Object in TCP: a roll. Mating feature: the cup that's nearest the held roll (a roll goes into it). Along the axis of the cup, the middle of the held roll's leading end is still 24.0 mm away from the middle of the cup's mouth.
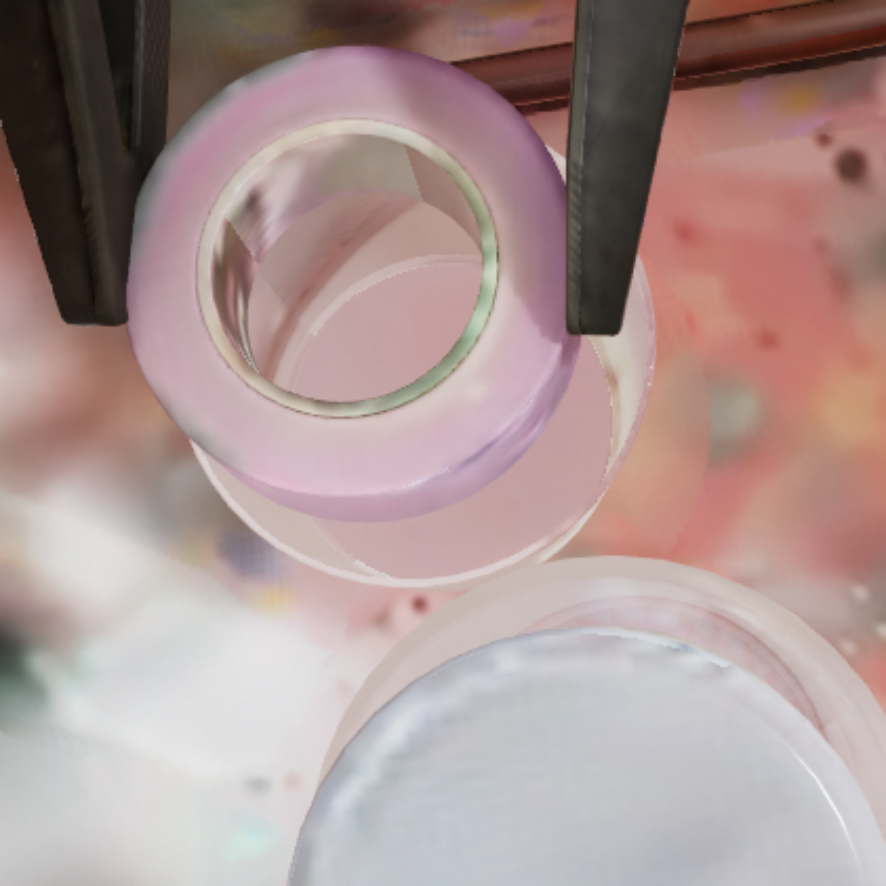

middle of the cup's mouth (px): (409, 345)
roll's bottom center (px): (370, 313)
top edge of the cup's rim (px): (409, 114)
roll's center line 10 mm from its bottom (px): (356, 287)
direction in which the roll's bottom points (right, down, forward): [0.15, 0.12, 0.98]
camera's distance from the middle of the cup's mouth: 21.4 cm
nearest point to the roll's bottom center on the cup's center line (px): (385, 296)
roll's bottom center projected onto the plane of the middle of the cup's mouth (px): (396, 360)

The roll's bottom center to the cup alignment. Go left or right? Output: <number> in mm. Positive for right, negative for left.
+2

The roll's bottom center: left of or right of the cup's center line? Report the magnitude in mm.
2 mm left

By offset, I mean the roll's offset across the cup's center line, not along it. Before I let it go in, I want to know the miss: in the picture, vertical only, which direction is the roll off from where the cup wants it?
Down

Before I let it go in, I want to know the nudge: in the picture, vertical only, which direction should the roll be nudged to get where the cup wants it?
Up
